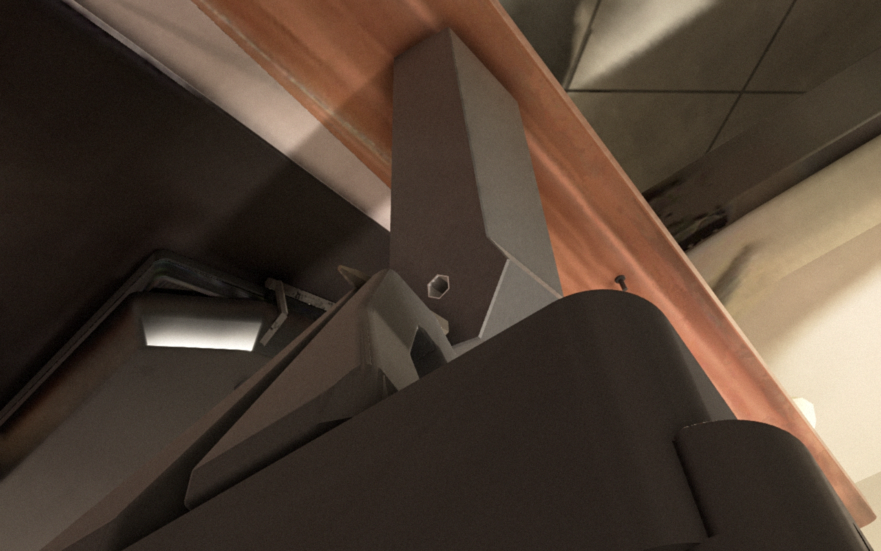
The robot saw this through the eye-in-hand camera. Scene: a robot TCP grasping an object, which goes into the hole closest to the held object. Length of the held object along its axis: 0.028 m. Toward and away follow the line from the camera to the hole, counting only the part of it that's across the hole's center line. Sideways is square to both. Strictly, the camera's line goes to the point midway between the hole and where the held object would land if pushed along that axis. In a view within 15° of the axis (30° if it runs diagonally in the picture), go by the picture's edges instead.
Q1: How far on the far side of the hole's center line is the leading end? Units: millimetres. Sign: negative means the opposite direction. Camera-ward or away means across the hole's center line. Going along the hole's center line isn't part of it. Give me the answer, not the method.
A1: -9
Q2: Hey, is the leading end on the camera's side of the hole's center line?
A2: Yes
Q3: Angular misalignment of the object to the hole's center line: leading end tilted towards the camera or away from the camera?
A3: Towards
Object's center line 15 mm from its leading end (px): [389, 298]
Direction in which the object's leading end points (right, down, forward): [0.60, 0.42, 0.68]
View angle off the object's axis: 45°
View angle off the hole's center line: 43°
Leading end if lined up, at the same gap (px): [429, 280]
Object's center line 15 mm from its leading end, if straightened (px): [392, 300]
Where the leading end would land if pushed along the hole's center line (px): [449, 335]
